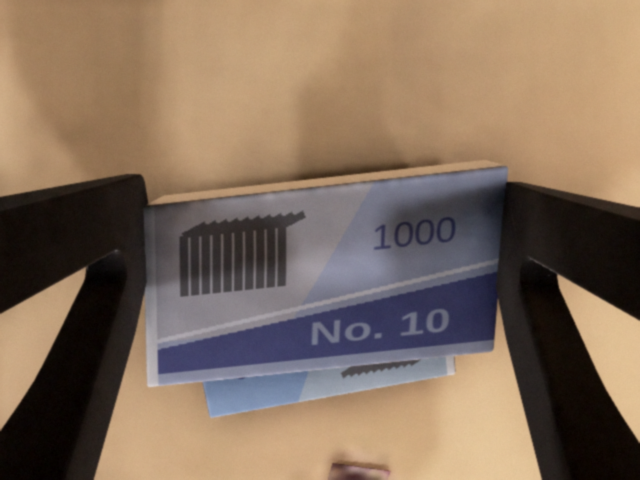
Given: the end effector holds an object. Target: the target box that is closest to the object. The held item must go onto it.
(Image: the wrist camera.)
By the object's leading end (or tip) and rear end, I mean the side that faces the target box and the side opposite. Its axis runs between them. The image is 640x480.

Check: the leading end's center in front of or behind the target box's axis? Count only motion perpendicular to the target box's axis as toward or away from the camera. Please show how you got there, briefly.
Leading end at [319, 262], target box at [321, 324]
Gap along the axis ≈ 4.0 mm
Pushed straight on, it lands at [320, 256]
Its miss has a component of 67.5 px toward the viewer
Scale that way ≈ 4.73 px/mm
Offset = 67.5 / 4.73 = 14.3 mm
Answer: in front
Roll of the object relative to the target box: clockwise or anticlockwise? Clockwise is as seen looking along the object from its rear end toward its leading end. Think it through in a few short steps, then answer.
Across its leading end, its midline runs from [154, 279] to [486, 244]
Matched to the target box, that would run from [156, 290] to [485, 233]
So it's rolled about 4° clockwise
Answer: clockwise
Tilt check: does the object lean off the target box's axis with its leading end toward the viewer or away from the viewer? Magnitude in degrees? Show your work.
Leading end at [319, 262]
10 mm back along its center line: [320, 276]
If it were straight, that would be at [319, 277]
The difference has a component of 1.0 px toward the viewer
At about 5.49 px/mm, that's 1.0 / 5.49 = 0.2 mm
Its rear end leans asin(0.2 / 10) = 1° that way, so its leading end points away from the viewer
Answer: away, 1 degree
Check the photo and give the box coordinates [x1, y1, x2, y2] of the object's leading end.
[162, 159, 484, 357]
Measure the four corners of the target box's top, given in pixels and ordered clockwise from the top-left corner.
[171, 265], [443, 219], [464, 380], [209, 420]
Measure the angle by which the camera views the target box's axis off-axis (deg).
22 degrees
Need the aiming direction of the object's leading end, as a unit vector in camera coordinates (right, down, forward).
[-0.01, -0.21, 0.98]
